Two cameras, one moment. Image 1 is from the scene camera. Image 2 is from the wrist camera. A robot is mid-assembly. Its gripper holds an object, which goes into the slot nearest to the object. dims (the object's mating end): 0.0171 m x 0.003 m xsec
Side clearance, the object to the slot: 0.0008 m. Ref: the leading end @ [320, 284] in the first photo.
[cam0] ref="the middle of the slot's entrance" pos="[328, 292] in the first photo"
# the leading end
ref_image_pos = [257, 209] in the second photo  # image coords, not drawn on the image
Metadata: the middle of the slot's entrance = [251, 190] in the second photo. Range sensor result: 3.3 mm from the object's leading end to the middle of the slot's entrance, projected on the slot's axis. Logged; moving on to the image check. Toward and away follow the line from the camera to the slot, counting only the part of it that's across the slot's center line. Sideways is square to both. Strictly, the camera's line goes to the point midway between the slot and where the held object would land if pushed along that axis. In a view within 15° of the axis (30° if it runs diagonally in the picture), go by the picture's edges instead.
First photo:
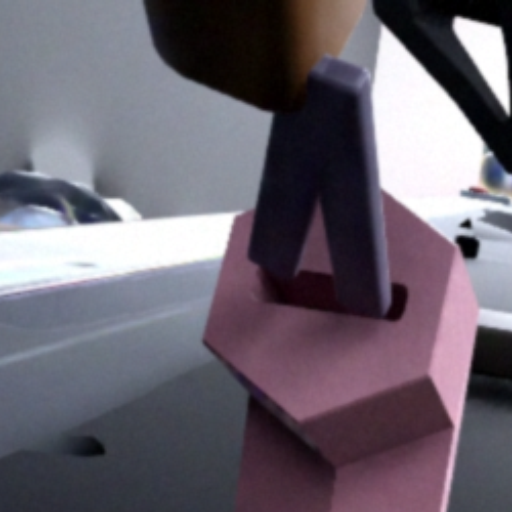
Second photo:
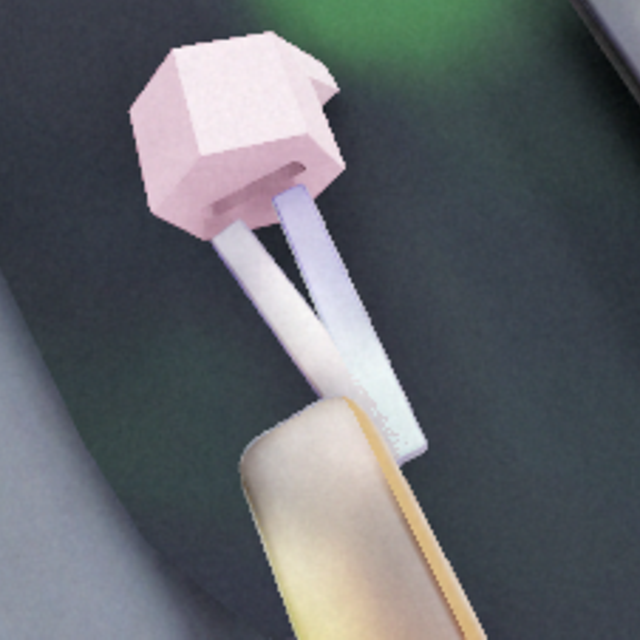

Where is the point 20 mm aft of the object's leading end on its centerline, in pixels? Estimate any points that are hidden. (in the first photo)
[313, 193]
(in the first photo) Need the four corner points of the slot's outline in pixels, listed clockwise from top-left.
[257, 263], [410, 285], [401, 322], [248, 299]
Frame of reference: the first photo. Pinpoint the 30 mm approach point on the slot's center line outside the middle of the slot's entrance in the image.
[256, 171]
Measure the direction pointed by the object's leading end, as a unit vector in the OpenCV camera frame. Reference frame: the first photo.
[-0.05, 0.31, 0.95]
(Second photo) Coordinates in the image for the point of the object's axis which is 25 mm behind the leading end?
[325, 346]
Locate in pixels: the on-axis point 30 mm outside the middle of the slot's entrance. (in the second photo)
[308, 378]
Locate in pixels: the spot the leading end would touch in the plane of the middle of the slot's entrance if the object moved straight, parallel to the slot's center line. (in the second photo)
[252, 191]
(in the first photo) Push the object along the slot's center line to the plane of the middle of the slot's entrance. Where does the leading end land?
[326, 295]
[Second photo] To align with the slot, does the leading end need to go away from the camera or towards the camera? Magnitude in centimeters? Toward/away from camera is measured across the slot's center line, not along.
0.0 cm
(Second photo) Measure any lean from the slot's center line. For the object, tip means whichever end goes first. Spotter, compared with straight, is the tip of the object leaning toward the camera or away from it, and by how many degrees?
Away from the camera, 10°
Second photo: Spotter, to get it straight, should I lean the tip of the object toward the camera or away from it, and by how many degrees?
Toward the camera, 10°
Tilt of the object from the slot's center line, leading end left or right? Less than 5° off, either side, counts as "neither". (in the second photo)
Left
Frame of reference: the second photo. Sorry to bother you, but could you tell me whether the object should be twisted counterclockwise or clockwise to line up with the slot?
Counterclockwise
